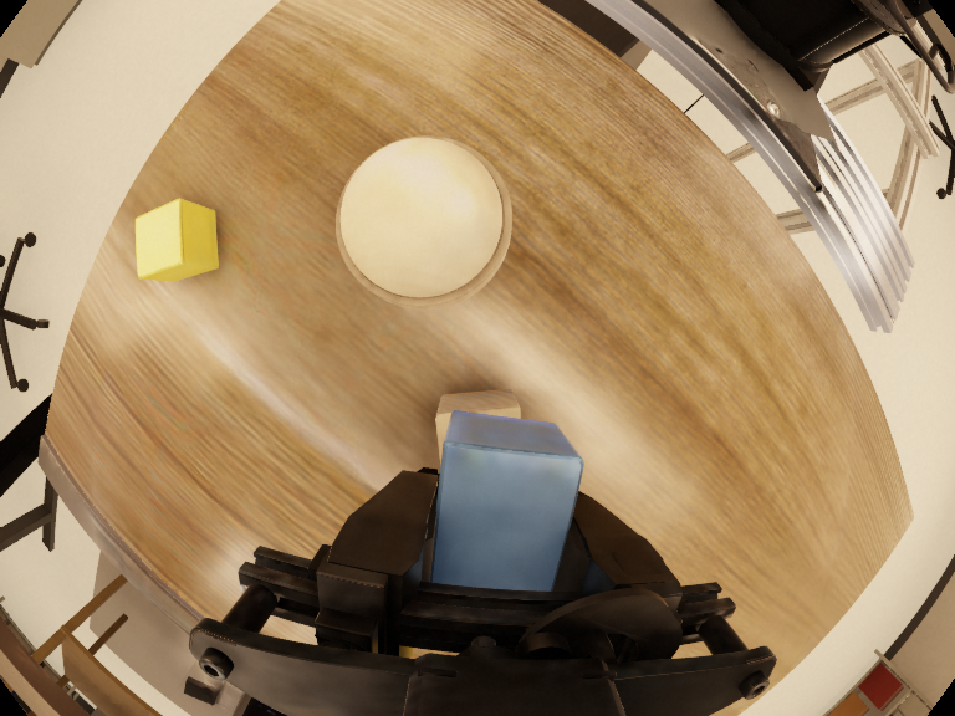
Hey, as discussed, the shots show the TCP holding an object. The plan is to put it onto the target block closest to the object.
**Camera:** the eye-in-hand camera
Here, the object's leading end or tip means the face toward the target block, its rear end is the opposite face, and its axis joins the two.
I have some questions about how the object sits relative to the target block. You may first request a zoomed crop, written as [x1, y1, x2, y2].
[260, 300, 660, 700]
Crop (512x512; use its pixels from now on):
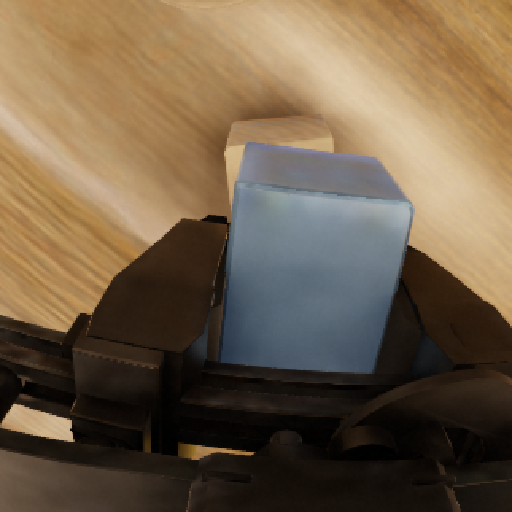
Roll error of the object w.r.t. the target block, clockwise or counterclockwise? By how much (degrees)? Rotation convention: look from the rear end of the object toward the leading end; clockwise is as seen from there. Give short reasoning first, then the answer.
Across its leading end, its midline runs from x=231, y=264 to x=359, y=278
Matched to the target block, that would run from x=231, y=275 to x=360, y=267
So it's rolled about 11° clockwise
So: Clockwise, 11 degrees
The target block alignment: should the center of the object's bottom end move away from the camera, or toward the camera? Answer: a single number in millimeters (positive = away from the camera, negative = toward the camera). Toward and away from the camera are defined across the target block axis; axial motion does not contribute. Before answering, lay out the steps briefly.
Leading end at x=296, y=272, target block at x=285, y=243
Gap along the axis ≈ 26.2 mm
Pushed straight on, it lands at x=291, y=226
Its miss has a component of 16.2 px toward the camera
Scale that way ≈ 3.15 px/mm
Offset = 16.2 / 3.15 = 5.1 mm
So: 5.1
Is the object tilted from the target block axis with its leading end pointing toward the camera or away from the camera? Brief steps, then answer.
Leading end at x=296, y=272
20 mm back along its center line: x=299, y=318
If it were straight, that would be at x=301, y=321
The difference has a component of 3.3 px toward the camera
At about 3.98 px/mm, that's 3.3 / 3.98 = 0.8 mm
Its rear end leans asin(0.8 / 20) = 2° that way, so its leading end points away from the camera
So: Away
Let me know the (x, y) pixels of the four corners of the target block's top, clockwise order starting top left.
x=222, y=144, x=334, y=136, x=340, y=323, x=243, y=331
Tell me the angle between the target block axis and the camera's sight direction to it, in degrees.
27 degrees
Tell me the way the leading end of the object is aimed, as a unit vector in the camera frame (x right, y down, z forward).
[0.00, -0.09, 1.00]
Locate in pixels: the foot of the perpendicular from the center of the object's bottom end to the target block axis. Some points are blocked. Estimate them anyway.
x=289, y=291
